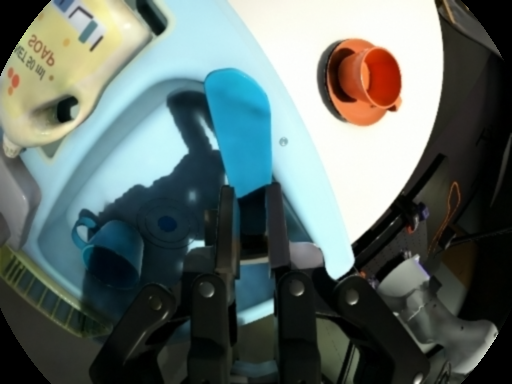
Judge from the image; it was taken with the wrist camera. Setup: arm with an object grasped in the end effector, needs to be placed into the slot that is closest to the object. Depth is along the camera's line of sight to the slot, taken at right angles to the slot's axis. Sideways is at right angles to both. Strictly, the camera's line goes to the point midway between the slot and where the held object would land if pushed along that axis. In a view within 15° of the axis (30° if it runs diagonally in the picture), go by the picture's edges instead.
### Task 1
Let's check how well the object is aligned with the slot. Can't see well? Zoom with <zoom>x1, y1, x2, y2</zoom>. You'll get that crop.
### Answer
<zoom>210, 180, 310, 280</zoom>
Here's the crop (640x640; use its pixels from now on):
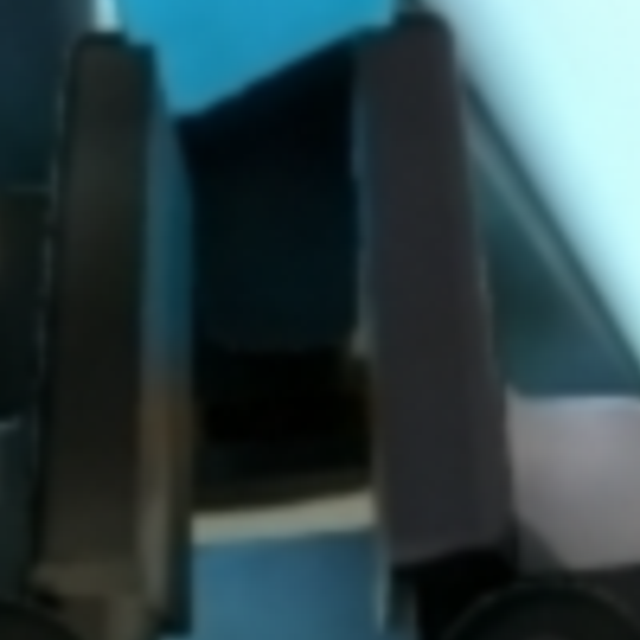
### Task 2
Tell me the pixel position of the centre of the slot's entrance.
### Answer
(284, 417)
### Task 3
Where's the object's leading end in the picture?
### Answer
(285, 340)
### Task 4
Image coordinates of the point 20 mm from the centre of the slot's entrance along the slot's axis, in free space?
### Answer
(320, 353)
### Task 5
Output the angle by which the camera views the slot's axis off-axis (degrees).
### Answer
19 deg
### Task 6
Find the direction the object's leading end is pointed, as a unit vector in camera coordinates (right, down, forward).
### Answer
[0.05, 0.56, 0.83]
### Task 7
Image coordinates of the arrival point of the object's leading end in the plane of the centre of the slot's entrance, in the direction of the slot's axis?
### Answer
(281, 348)
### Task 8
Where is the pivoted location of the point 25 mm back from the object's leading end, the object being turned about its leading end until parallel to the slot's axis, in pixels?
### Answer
(331, 240)
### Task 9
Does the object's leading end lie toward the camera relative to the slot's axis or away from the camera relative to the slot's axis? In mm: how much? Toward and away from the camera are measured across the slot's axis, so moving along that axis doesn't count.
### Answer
away, 6.8 mm
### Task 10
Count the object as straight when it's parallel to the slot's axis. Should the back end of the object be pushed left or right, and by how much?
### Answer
Right, 12°
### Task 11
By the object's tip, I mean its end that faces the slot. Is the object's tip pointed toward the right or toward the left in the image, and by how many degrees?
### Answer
Toward the right, 12°
